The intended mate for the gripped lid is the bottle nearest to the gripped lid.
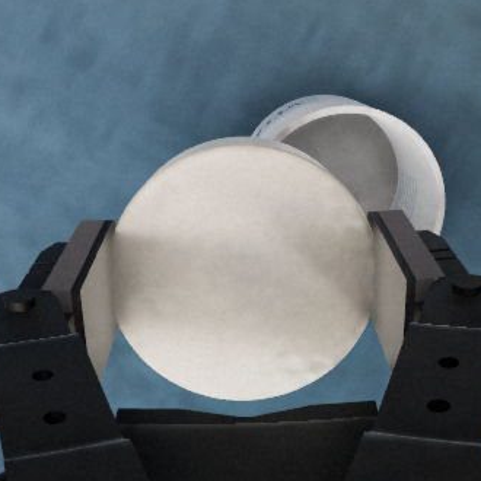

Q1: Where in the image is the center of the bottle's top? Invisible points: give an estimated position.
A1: [346, 207]
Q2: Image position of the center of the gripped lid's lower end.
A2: [242, 254]
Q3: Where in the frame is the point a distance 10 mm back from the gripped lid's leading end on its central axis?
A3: [242, 267]
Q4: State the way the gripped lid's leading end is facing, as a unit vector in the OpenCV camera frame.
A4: [0.03, -0.03, 1.00]
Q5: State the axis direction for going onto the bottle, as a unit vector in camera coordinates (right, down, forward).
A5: [0.01, -0.01, 1.00]
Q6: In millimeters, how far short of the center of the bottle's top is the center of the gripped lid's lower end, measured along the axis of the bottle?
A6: Hard to tell when looking along the axis: probably 0 to 14 mm. A side view would help.
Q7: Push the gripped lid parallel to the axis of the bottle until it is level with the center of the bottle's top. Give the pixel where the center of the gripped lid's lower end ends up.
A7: [241, 242]
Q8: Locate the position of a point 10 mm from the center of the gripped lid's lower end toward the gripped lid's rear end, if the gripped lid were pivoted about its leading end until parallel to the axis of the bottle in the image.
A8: [243, 266]
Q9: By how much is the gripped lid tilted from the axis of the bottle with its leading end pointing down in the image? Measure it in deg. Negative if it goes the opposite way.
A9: -1
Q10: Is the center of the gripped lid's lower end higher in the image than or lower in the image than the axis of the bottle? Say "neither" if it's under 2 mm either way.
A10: lower
